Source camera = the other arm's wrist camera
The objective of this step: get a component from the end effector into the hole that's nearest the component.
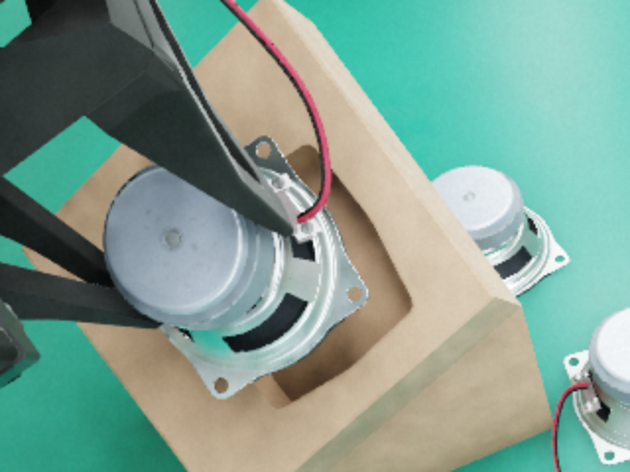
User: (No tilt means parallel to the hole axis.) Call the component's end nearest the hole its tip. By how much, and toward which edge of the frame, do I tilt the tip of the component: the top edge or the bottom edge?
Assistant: 6° toward the top edge

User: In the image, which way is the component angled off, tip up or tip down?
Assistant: Tip down

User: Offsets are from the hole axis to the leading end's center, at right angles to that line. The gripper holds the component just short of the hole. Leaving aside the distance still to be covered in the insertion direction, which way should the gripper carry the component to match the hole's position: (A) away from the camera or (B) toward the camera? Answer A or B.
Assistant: B

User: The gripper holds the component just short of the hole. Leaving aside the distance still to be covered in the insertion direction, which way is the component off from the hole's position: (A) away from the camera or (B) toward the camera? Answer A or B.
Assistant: A

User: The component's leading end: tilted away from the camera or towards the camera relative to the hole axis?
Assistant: away

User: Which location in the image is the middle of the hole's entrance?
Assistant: [292, 280]

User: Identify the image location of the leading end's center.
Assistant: [248, 271]

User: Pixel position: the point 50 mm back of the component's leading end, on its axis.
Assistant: [134, 223]

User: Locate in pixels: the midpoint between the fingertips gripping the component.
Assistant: [219, 266]

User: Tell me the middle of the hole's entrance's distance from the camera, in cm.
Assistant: 33.9 cm

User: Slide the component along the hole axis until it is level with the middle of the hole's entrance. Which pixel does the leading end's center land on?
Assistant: [282, 280]

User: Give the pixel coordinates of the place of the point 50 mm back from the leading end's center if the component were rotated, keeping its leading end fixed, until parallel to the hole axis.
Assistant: [119, 239]
